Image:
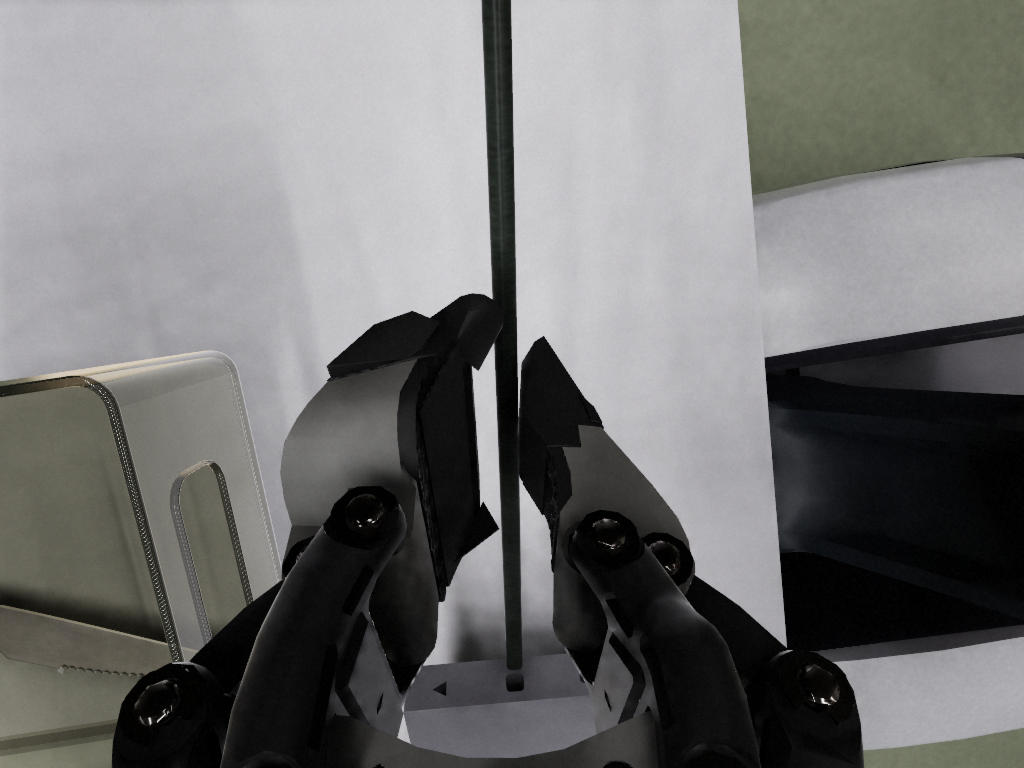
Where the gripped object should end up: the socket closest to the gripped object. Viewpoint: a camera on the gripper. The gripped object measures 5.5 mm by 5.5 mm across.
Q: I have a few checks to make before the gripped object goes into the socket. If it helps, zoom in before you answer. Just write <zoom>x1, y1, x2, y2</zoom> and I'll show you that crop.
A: <zoom>460, 600, 580, 720</zoom>
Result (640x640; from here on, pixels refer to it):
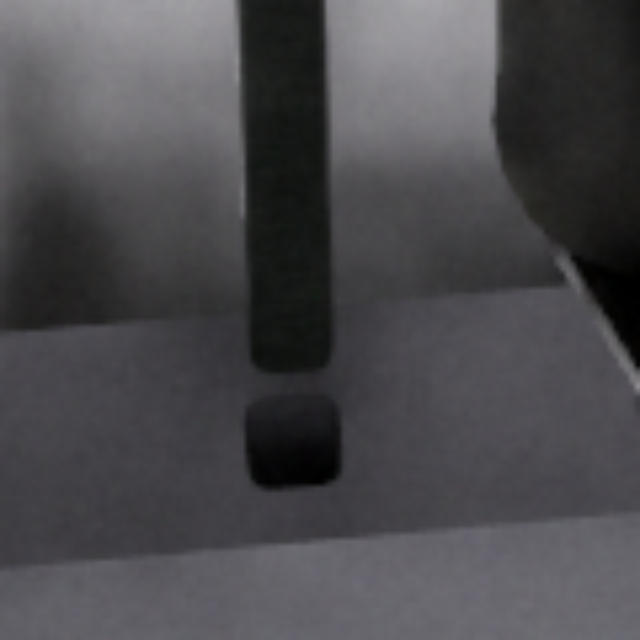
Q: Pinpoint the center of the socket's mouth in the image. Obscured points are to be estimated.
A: (293, 440)
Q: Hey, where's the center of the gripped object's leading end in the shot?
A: (290, 338)
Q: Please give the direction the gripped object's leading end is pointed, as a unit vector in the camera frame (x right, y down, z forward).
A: [0.02, 0.79, 0.61]
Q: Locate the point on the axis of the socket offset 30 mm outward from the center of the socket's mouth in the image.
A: (281, 148)
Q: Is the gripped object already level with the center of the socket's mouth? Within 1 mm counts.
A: Yes
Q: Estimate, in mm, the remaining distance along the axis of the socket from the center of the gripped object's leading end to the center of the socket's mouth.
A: 0.6 mm
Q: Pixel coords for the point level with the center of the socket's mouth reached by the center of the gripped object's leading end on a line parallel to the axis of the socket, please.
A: (291, 344)
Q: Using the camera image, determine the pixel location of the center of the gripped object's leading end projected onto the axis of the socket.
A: (293, 435)
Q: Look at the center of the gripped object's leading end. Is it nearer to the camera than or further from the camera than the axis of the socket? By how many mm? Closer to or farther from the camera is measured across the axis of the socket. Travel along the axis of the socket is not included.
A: 6.4 mm further
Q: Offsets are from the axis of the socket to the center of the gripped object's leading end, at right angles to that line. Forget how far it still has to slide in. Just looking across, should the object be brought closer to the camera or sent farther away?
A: closer
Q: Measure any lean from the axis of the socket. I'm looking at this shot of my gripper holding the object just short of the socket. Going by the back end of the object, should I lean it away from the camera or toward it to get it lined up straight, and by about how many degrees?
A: Away from the camera, 5°
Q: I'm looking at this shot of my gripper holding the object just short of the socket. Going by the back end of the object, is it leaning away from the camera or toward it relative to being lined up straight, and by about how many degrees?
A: Toward the camera, 5°
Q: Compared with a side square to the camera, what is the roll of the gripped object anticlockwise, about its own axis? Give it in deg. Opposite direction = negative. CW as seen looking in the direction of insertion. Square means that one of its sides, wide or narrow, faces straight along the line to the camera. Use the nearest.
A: 0
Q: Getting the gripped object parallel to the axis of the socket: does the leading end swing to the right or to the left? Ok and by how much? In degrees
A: 0 degrees
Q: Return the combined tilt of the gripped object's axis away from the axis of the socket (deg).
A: 5
